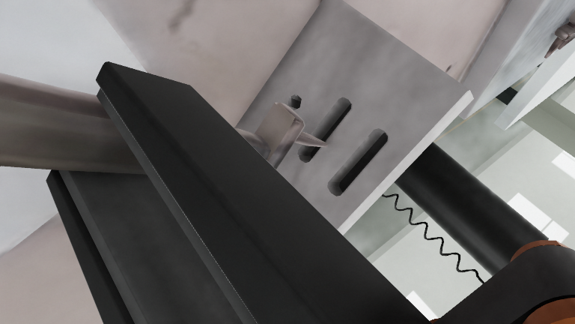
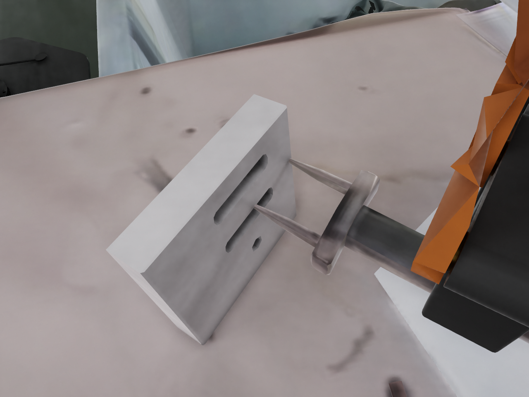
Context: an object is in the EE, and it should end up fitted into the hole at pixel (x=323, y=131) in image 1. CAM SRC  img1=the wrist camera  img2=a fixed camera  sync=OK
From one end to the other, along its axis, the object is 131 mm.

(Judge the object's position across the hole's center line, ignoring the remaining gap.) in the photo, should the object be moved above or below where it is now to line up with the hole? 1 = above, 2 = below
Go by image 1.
1
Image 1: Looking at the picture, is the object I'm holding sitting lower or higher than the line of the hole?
lower
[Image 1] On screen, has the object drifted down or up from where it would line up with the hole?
Down
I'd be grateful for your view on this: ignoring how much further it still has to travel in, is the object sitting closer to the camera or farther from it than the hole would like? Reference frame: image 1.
farther
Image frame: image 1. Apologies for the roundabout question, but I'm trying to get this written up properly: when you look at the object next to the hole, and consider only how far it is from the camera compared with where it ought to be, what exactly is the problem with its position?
It's too far from the camera
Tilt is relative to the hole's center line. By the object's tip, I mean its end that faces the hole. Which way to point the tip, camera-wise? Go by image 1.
Away from the camera.
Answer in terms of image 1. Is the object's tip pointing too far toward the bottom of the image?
Yes
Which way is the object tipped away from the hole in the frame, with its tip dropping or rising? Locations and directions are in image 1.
dropping
